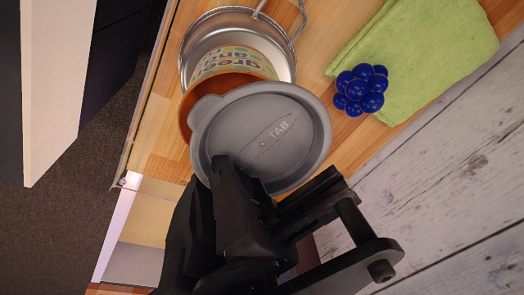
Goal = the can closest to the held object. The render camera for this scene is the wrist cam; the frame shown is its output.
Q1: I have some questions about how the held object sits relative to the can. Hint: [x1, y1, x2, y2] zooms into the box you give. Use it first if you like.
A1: [140, 0, 400, 260]
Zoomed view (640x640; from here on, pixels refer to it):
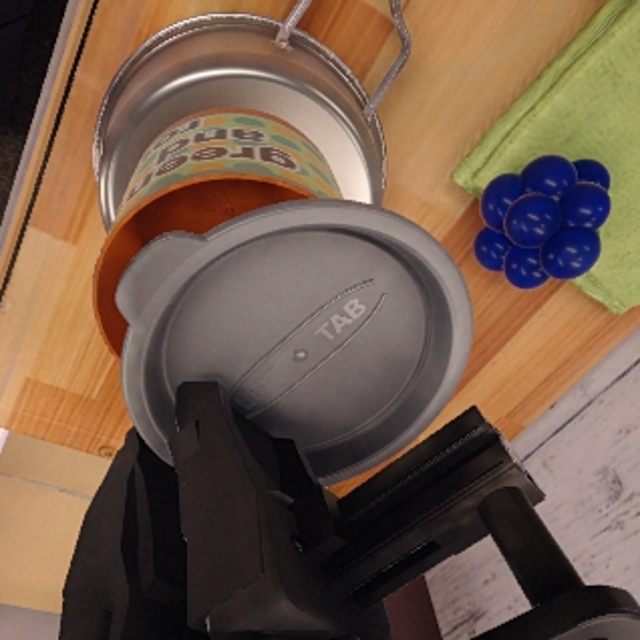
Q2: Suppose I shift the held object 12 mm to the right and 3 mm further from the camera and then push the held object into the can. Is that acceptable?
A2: Not yet. That move goes the wrong way. Swing the held object's rear end 7° to the left, pivoting on its leading end. Shift the held object 12 mm to the left and 3 mm further from the camera. Then push it straight in.
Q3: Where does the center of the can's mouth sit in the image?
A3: (238, 312)
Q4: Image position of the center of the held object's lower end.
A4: (299, 354)
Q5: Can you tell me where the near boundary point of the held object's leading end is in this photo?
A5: (294, 223)
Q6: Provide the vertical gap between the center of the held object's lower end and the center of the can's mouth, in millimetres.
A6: 21
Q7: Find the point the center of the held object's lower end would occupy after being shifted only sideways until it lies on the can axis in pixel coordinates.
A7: (238, 372)
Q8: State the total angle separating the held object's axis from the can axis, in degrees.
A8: 7
